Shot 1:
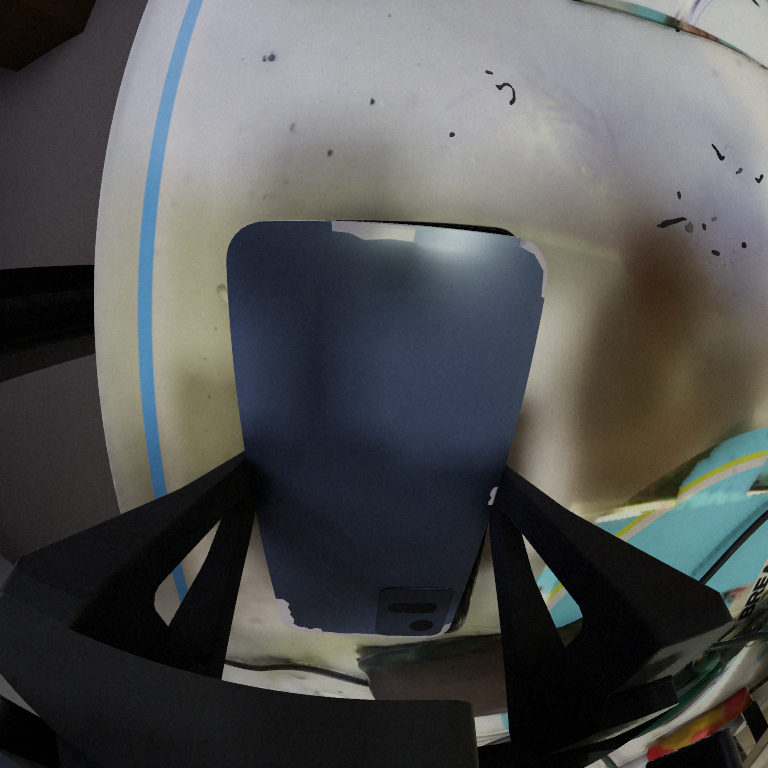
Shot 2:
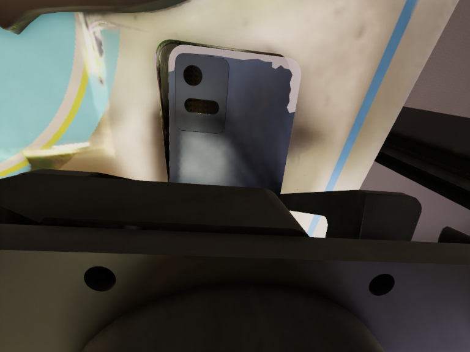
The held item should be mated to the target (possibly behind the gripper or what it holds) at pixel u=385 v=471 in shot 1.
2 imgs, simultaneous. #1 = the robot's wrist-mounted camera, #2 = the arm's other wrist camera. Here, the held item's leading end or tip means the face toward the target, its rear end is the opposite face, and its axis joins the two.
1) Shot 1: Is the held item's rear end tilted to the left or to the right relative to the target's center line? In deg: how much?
Right, 10 degrees

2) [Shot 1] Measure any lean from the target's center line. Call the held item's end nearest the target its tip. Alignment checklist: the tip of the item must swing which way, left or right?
right
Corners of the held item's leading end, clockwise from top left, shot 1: [226, 221], [551, 242], [447, 631], [283, 623]
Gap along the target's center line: 24 mm
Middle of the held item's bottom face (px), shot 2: [225, 193]
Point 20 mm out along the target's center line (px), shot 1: [377, 500]

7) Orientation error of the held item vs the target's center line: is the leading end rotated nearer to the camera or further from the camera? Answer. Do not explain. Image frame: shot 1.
Nearer
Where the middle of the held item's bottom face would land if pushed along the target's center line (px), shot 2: [221, 176]
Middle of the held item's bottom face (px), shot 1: [372, 508]
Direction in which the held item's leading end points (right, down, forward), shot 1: [0.00, -0.44, 0.90]

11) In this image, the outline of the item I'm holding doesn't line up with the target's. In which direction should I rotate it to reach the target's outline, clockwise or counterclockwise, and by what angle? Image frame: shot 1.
Counterclockwise, 2°.

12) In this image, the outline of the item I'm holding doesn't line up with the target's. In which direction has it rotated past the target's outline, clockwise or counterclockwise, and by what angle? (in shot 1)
Clockwise, 2°.
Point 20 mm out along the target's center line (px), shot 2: [224, 191]
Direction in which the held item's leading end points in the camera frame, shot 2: [-0.05, -0.30, 0.95]

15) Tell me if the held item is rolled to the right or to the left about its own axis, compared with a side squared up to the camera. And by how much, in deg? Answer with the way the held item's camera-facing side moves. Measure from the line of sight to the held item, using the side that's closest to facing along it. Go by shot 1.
Right, 1 degree
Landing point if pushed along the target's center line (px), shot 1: [383, 472]
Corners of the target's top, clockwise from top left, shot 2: [151, 36], [294, 54], [255, 248], [174, 255]
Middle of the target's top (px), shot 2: [220, 177]
